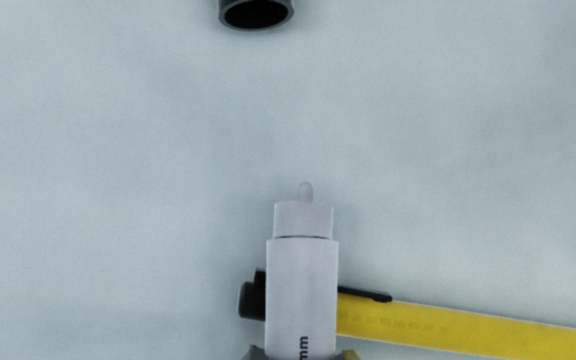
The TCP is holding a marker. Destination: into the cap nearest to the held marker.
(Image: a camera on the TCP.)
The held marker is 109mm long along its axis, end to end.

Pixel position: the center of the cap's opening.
(256, 15)

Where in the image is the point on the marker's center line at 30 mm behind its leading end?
(302, 320)

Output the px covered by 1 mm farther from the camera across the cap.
2.0

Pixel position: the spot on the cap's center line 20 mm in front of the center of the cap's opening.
(264, 109)

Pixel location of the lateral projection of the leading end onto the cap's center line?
(271, 187)

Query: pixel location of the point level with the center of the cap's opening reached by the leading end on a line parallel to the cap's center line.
(290, 3)

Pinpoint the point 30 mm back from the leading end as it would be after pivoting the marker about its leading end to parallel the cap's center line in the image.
(317, 319)

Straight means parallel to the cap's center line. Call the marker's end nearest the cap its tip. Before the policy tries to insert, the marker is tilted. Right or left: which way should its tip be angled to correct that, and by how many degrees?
Left, 6 degrees

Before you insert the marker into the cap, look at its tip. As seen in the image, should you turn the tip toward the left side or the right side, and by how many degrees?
The left side, 6 degrees

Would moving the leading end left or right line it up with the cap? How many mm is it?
Left, 7.5 mm

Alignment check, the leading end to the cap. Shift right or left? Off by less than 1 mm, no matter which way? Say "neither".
Left

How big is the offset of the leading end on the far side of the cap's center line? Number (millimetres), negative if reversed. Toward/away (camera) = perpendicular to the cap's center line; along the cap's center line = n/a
-4.0

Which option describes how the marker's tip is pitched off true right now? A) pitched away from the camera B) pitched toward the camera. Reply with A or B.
A
